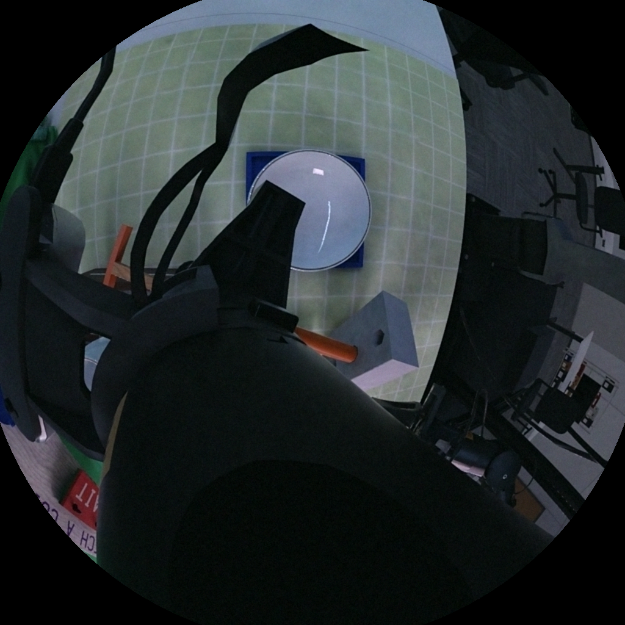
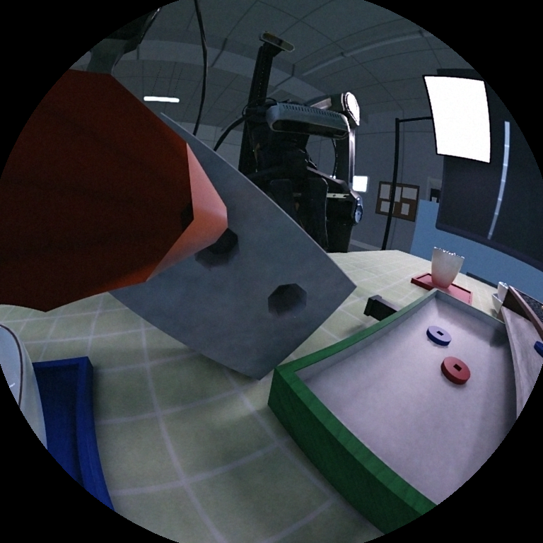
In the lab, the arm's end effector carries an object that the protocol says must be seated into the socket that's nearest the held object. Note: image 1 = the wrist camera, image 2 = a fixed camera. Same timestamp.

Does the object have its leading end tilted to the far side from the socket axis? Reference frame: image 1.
Yes
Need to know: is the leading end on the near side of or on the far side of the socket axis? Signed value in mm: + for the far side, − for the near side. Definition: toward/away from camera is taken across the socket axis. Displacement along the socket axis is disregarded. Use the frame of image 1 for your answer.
-13
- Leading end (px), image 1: (351, 354)
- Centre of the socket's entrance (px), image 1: (352, 354)
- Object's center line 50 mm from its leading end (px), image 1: (310, 341)
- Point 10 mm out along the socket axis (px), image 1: (344, 351)
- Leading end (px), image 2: (203, 220)
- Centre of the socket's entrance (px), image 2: (216, 248)
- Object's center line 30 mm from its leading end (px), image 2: (175, 212)
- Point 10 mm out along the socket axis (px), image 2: (214, 254)
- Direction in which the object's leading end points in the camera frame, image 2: [-0.16, -0.21, 0.97]
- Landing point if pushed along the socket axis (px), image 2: (207, 217)
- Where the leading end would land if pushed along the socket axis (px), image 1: (358, 356)
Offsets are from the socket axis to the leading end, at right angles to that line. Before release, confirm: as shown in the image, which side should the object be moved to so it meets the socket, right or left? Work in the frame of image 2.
Right
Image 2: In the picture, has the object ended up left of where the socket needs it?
Yes
